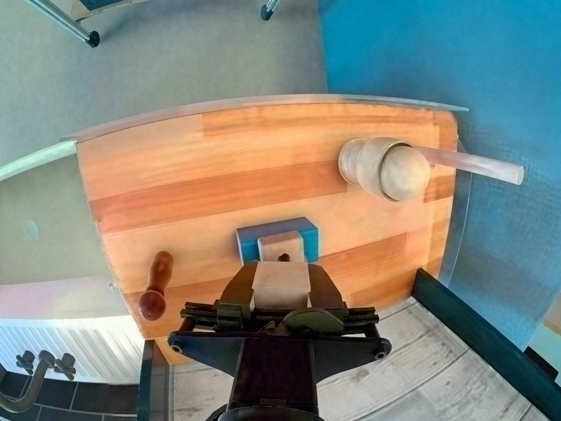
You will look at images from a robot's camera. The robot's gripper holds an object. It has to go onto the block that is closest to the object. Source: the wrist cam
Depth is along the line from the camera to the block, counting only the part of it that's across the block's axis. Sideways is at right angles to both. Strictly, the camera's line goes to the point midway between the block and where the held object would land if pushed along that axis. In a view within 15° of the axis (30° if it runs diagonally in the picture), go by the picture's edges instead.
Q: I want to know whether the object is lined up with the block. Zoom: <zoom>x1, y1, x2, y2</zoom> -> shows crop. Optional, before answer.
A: <zoom>220, 210, 340, 330</zoom>
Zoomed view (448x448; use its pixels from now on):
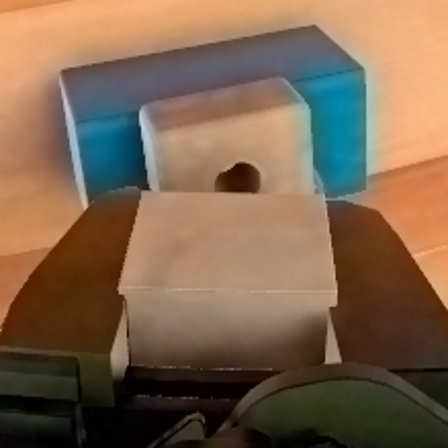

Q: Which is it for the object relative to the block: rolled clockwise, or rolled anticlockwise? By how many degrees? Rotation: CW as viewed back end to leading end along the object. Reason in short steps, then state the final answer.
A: Across its leading end, its midline runs from (145, 264) to (320, 268)
Matched to the block, that would run from (146, 271) to (320, 260)
So it's rolled about 6° clockwise
Final answer: 6° clockwise

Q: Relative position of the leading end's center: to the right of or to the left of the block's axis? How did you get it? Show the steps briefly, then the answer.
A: Leading end at (232, 267), block at (239, 187)
Gap along the axis ≈ 20.0 mm
Pushed straight on, it lands at (202, 209)
Its miss has a component of 43.3 px to the left
Scale that way ≈ 5.35 px/mm
Offset = 43.3 / 5.35 = 8.1 mm
Final answer: left

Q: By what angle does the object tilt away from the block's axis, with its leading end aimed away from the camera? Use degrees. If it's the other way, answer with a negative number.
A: +10

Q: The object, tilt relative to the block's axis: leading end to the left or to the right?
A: right

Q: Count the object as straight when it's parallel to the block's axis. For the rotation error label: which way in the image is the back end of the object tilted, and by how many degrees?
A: Left, 15°

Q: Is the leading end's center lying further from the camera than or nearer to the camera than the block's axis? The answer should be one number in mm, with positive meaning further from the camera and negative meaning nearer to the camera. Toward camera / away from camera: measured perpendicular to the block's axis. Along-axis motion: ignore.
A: +0.1
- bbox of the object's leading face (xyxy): [142, 190, 324, 335]
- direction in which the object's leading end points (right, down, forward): [0.04, -0.27, 0.96]
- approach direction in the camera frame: [-0.28, -0.30, 0.91]
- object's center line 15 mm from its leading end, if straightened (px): (260, 319)
